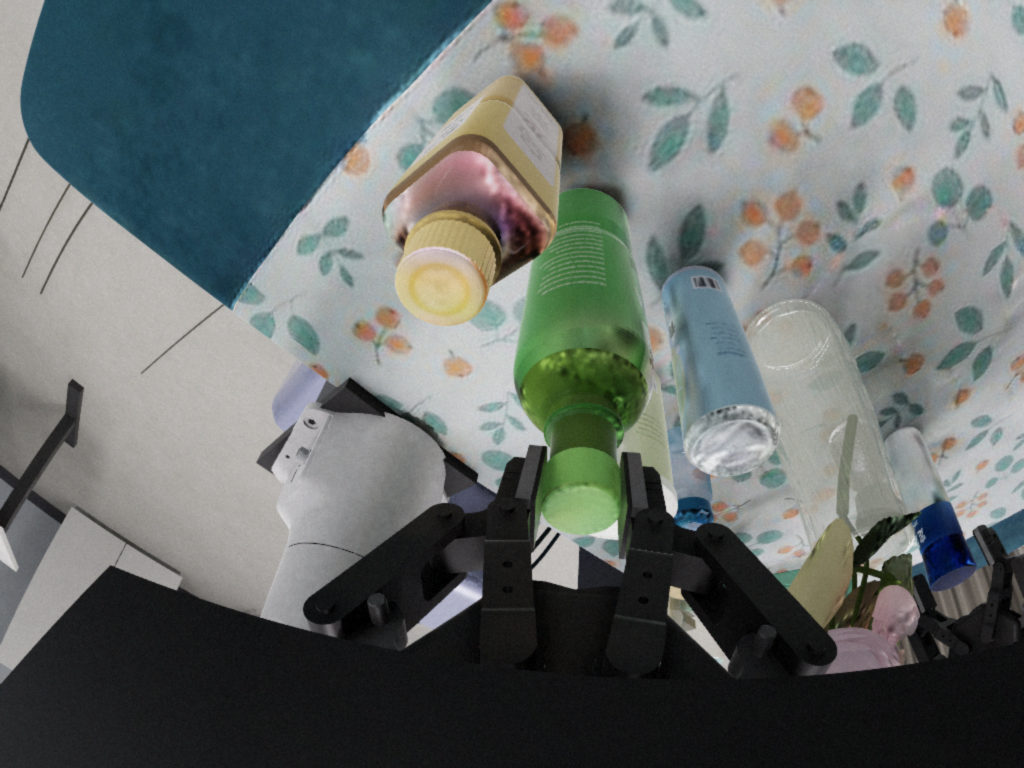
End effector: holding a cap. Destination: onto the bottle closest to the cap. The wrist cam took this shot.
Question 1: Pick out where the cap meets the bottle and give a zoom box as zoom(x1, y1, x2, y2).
zoom(510, 400, 660, 550)
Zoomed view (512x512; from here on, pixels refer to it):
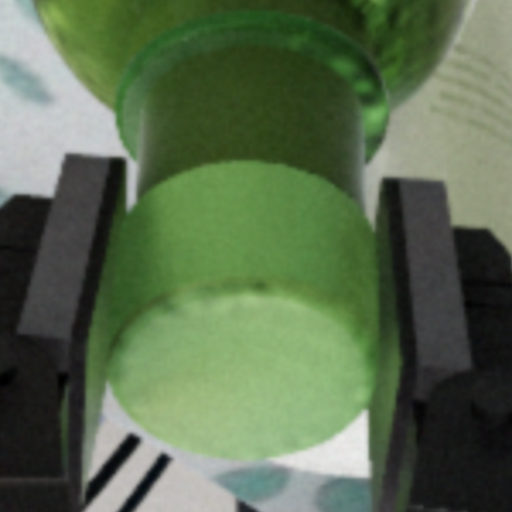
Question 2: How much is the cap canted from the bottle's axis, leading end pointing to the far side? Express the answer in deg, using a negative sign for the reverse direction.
7
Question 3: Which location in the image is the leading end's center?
(246, 257)
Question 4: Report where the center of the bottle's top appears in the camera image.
(249, 236)
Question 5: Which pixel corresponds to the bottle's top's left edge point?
(132, 234)
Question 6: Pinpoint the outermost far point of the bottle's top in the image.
(247, 306)
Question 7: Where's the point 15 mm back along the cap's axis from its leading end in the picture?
(243, 358)
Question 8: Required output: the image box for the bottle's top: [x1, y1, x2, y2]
[133, 161, 366, 305]
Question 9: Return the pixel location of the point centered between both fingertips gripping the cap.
(247, 270)
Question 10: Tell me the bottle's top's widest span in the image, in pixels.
234 px
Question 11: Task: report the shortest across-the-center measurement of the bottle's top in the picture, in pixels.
144 px
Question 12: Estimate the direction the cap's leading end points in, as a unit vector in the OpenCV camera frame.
[0.11, -0.58, 0.81]
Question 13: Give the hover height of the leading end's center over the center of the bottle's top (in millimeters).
2.6 mm
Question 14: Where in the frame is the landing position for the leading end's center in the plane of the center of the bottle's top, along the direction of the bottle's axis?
(246, 239)
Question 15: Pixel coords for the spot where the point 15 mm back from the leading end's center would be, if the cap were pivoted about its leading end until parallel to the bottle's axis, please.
(242, 370)
